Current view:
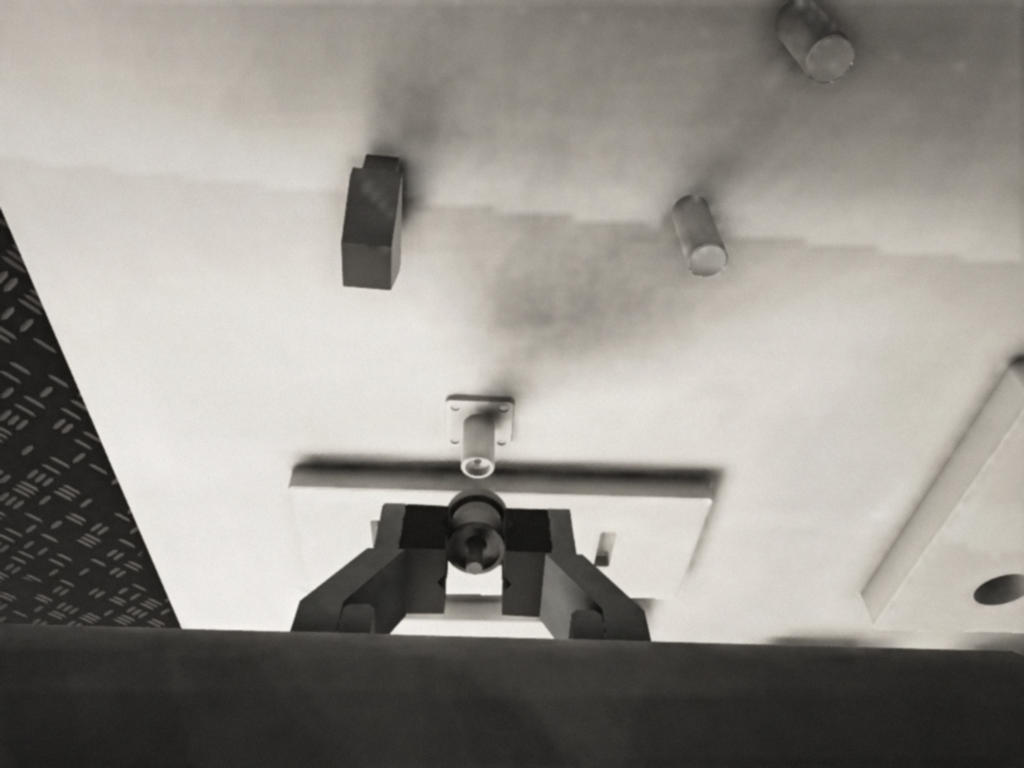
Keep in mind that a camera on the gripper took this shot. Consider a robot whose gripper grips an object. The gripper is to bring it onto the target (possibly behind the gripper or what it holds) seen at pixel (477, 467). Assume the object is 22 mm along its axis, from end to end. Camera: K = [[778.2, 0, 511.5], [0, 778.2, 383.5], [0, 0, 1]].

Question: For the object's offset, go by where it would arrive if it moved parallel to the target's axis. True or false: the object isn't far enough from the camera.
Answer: False
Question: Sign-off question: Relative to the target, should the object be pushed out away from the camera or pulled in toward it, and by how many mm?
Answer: In toward the camera, 1.5 mm
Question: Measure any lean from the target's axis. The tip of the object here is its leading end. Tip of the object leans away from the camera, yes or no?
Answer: Yes
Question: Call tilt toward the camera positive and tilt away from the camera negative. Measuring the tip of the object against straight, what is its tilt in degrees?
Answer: -21.7°
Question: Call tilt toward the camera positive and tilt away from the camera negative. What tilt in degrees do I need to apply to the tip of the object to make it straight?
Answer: +21.7°
